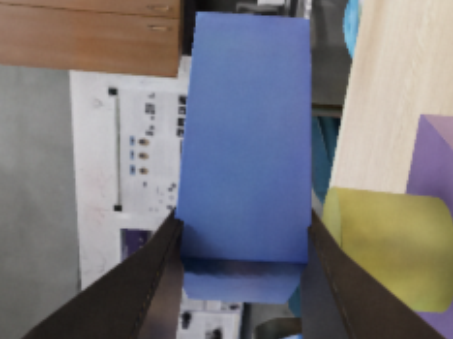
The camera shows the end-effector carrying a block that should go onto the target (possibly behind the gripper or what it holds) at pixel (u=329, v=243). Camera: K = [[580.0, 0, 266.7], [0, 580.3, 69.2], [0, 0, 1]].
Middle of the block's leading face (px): [297, 170]
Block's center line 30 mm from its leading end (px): [210, 166]
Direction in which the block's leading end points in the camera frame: [1.00, 0.06, 0.04]
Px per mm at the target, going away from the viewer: 0.6
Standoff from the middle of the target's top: 12 mm
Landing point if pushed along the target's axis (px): [333, 173]
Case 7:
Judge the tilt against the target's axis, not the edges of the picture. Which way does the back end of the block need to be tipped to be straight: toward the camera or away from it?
The back end needs to be tipped toward the camera.
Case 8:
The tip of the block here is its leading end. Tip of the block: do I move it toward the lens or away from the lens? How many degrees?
Away from the lens, 2°
